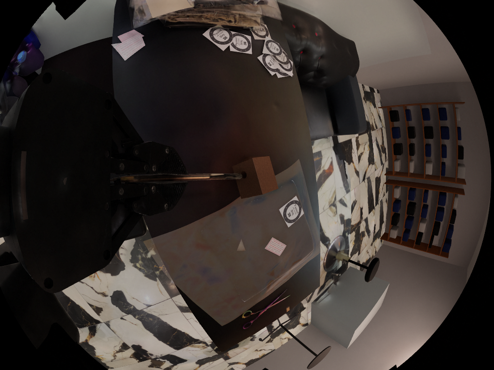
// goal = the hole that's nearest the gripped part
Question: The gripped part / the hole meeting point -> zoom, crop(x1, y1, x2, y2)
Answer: crop(200, 120, 300, 220)
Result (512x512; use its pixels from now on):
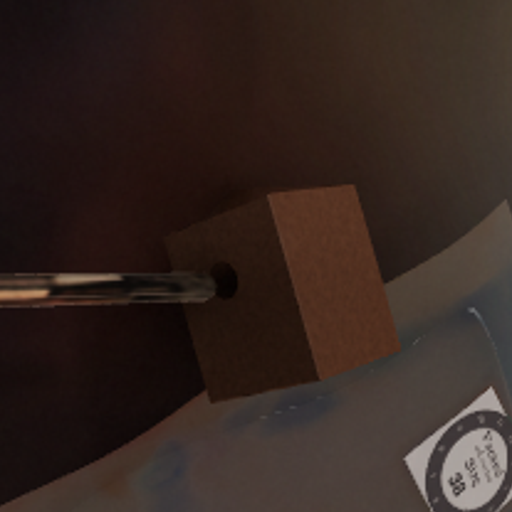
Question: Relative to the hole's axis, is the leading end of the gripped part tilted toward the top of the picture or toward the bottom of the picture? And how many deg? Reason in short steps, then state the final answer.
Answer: Leading end at (210, 286)
50 mm back along its center line: (50, 290)
If it were straight, that would be at (69, 317)
The difference has a component of 31.3 px toward the top of the picture
At about 4.11 px/mm, that's 31.3 / 4.11 = 7.6 mm
Its rear end leans asin(7.6 / 50) = 9° that way, so its leading end points toward the bottom of the picture
=> down, 9°
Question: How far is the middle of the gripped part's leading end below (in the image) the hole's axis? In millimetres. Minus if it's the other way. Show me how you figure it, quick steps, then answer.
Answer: Leading end at (210, 286), hole at (223, 280)
Gap along the axis ≈ 8.4 mm
Pushed straight in, it lands at (230, 282)
Its miss has a component of 3.2 px toward the bottom of the picture
Scale that way ≈ 3.51 px/mm
Offset = 3.2 / 3.51 = 0.9 mm
=> 0.9
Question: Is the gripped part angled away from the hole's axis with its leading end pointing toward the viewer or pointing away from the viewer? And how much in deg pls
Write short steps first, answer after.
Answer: If it were straight, the gripped part would be seen about 44° from end-on
It's seen about 51° from end-on
Its rear end leans 51 - 44 = 7° away from the viewer, so its leading end points toward the viewer
=> toward, 7°
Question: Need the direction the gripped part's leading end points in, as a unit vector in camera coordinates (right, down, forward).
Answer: [0.76, -0.05, 0.65]
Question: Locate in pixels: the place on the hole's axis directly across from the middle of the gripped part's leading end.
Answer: (203, 284)
